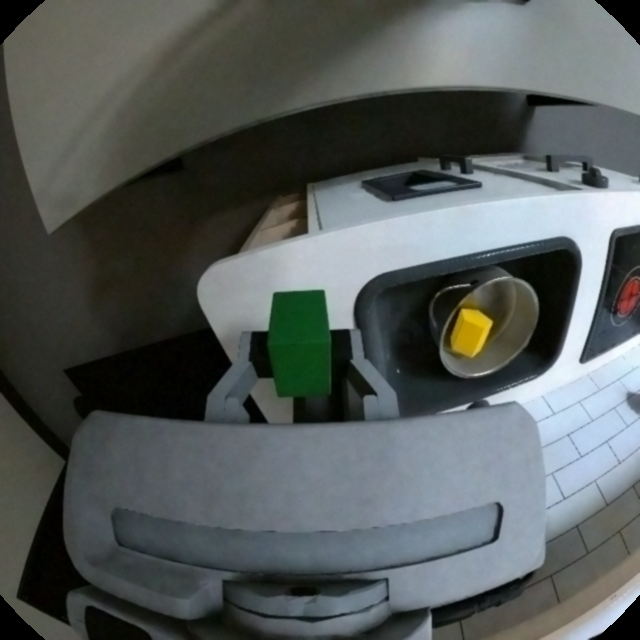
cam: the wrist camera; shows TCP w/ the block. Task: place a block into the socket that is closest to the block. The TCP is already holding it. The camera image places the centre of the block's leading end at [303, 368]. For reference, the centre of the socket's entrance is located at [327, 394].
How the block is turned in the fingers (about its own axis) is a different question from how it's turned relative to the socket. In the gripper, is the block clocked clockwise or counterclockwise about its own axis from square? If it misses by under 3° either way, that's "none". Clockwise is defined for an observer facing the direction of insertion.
none
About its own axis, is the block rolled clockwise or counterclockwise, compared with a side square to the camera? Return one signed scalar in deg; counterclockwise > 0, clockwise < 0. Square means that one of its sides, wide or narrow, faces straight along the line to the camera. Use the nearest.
-3
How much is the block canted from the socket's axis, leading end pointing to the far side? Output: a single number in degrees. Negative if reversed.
-13
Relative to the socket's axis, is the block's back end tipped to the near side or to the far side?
Far side
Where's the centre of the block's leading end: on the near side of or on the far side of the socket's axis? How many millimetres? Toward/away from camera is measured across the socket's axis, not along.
Near side, 4.1 mm
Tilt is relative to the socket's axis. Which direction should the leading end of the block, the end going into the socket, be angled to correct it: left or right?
left
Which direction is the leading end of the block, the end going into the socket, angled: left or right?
right
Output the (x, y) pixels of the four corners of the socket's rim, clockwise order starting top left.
[305, 367], [346, 367], [350, 422], [305, 423]
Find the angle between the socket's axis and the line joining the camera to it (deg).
24°
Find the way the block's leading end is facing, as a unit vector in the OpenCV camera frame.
[0.02, 0.78, 0.63]
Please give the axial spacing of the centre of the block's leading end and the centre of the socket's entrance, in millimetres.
38.2 mm
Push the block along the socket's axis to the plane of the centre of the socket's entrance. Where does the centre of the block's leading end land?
[302, 396]
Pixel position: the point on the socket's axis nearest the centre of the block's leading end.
[334, 366]
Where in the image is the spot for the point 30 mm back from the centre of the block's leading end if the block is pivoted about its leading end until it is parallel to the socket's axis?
[305, 336]
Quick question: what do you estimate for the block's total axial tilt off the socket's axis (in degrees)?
15°
